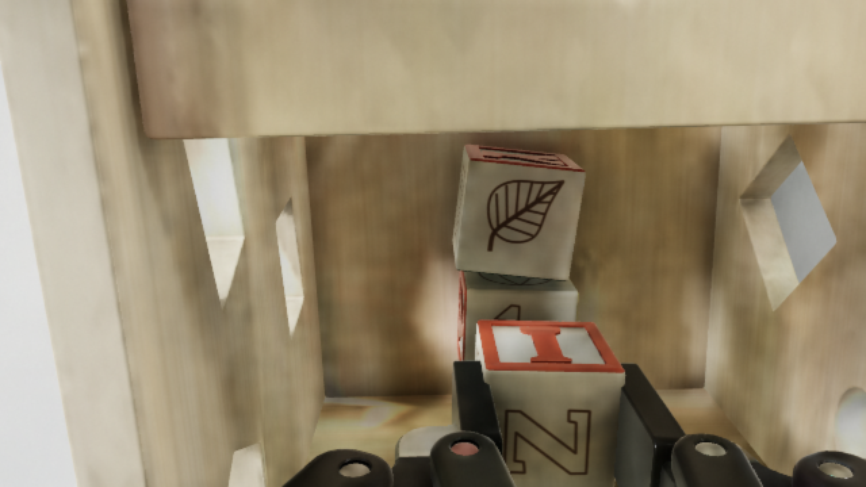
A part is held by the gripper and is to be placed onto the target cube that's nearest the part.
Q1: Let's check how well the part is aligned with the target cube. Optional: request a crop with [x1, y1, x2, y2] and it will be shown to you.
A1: [390, 200, 630, 440]
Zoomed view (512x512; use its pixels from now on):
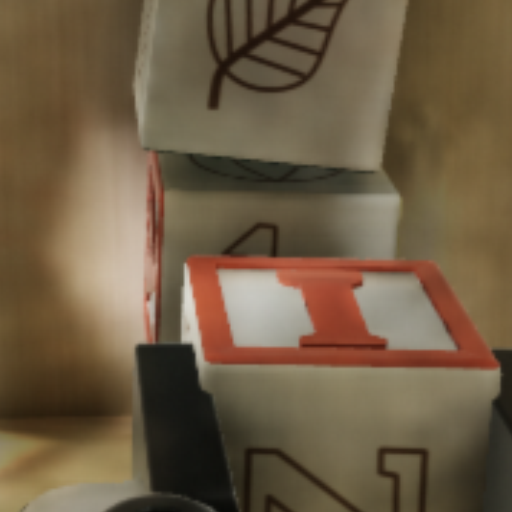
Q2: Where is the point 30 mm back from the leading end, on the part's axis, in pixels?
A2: [345, 506]
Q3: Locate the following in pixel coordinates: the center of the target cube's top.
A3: [276, 306]
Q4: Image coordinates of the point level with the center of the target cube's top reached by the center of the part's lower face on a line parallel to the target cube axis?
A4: [288, 329]
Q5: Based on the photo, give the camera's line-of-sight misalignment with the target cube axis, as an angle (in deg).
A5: 23°
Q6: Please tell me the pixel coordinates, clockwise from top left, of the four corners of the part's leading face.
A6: [184, 252], [438, 257], [417, 499], [173, 494]
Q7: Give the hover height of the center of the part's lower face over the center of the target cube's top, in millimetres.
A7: 15 mm
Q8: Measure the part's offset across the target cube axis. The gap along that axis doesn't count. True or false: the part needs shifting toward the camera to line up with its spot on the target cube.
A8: True
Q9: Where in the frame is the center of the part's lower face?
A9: [303, 378]
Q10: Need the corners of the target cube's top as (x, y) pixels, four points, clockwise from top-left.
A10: [159, 190], [405, 195], [388, 417], [151, 413]
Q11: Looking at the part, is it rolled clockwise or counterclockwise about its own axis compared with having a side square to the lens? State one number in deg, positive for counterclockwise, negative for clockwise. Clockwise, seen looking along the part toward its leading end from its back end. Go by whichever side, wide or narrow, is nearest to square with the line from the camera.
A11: -20
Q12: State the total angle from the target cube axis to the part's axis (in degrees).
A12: 0°
